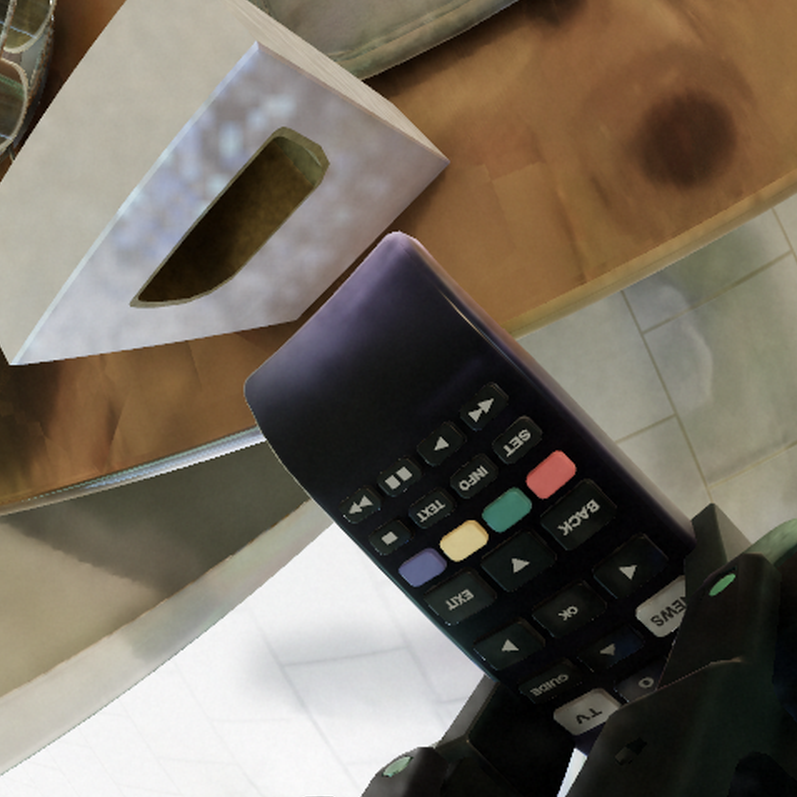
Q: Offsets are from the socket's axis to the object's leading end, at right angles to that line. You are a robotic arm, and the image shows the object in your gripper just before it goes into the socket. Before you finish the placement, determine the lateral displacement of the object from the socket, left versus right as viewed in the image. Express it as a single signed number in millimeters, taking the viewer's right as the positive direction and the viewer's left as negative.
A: +3 mm
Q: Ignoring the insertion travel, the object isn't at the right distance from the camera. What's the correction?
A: Move it farther from the camera.
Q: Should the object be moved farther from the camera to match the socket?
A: Yes
